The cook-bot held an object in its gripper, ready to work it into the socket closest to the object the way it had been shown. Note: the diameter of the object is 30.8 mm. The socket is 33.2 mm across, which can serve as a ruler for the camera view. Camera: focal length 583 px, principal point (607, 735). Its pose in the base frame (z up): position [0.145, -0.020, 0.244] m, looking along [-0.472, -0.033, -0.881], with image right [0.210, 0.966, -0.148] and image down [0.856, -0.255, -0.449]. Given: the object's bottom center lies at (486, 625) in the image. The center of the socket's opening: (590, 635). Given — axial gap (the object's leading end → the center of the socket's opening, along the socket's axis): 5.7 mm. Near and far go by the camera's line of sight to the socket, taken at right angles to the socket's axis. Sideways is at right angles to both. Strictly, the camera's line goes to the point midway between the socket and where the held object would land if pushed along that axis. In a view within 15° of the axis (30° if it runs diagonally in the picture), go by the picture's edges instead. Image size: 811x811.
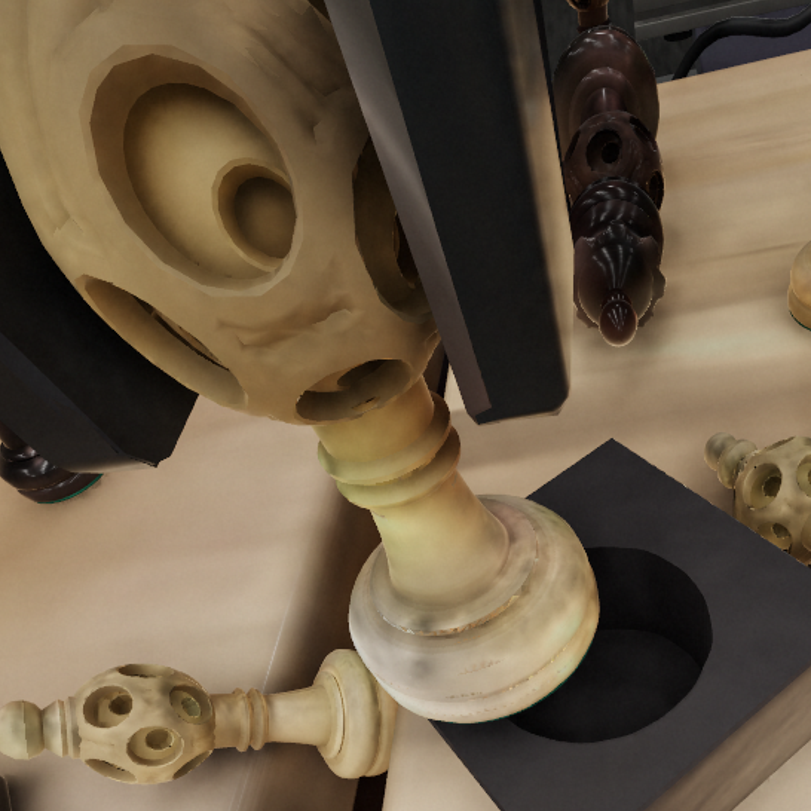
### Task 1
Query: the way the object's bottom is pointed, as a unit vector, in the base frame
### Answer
[0.01, 0.00, -1.00]
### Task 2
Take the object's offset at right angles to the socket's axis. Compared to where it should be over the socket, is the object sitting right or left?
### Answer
left
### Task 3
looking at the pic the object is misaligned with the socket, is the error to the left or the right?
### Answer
to the left
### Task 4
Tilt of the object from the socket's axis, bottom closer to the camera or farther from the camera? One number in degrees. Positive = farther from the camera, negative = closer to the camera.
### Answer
0
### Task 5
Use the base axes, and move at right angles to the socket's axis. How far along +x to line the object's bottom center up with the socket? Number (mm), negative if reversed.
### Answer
1.7
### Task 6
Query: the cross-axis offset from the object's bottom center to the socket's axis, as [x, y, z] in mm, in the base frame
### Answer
[1.7, 13.0, 0.0]
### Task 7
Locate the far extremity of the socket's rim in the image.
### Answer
(553, 555)
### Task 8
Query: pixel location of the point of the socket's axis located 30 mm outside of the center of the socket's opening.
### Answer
(535, 444)
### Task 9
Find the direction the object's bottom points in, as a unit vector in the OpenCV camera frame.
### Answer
[0.15, 0.46, 0.88]
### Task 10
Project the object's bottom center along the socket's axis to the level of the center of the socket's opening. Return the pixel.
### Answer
(500, 650)
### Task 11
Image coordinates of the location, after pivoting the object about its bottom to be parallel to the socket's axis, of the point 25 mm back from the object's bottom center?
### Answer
(400, 464)
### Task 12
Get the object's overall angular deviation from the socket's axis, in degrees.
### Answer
0
